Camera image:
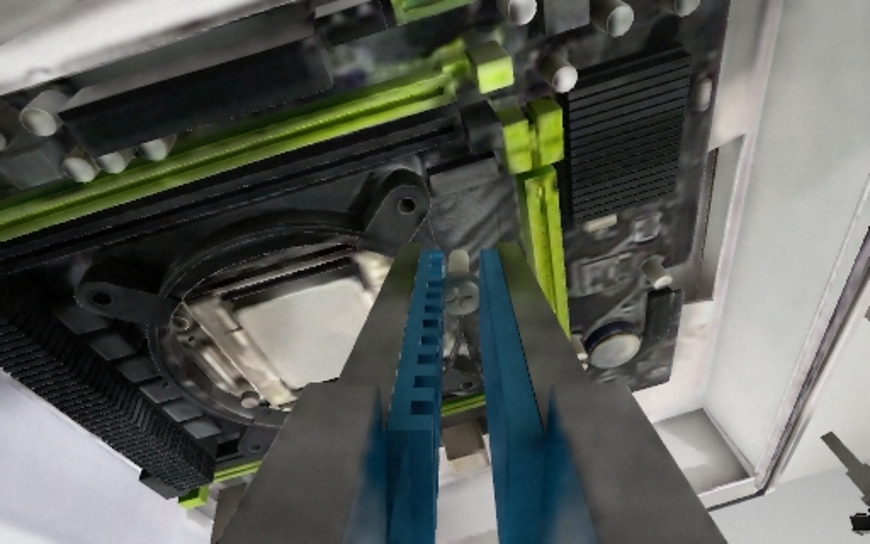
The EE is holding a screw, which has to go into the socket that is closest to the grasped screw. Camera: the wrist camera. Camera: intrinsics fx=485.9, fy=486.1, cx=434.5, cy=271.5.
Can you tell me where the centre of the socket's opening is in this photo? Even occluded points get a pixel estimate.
(407, 206)
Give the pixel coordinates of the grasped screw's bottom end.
(458, 256)
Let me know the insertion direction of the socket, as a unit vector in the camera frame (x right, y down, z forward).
[-0.17, -0.64, 0.75]
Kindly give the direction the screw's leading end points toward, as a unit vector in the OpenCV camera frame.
[0.04, -0.51, 0.86]
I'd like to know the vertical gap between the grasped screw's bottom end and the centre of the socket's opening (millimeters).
24.2 mm
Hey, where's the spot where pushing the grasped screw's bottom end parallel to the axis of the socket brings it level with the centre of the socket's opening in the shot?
(438, 194)
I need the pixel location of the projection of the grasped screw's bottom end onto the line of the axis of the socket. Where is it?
(422, 270)
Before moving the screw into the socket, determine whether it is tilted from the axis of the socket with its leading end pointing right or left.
Right
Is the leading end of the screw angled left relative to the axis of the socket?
No
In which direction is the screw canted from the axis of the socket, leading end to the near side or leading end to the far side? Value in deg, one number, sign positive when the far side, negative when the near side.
12
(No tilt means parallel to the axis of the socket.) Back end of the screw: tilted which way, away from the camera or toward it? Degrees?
Toward the camera, 12°
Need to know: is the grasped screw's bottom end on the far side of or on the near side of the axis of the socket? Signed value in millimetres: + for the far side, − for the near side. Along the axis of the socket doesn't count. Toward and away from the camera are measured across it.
-0.8
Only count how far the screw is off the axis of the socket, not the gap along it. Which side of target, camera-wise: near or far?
Near.
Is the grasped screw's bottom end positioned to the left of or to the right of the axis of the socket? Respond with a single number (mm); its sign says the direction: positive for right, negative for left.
7.9
